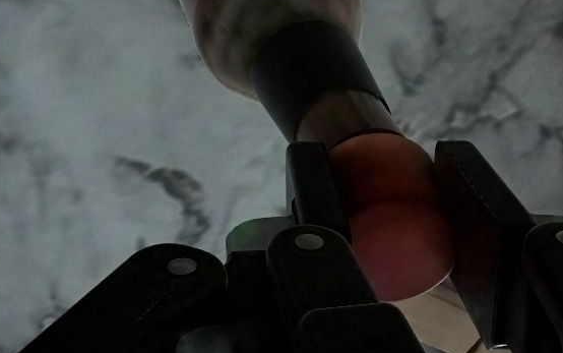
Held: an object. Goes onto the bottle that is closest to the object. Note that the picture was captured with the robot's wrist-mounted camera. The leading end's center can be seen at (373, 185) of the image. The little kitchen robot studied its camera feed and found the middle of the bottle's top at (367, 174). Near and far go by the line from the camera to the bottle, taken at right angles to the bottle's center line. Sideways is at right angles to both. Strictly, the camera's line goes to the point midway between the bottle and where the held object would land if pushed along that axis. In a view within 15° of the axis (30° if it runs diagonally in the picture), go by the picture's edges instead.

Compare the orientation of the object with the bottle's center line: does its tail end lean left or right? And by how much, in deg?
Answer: left, 9.9°

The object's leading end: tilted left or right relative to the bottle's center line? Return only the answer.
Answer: right
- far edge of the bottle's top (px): (389, 209)
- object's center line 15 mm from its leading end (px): (386, 235)
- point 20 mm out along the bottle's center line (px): (403, 234)
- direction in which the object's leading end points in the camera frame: [0.01, -0.47, 0.88]
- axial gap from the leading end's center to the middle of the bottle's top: 4.3 mm
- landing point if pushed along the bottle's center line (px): (366, 173)
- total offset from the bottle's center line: 0.4 mm
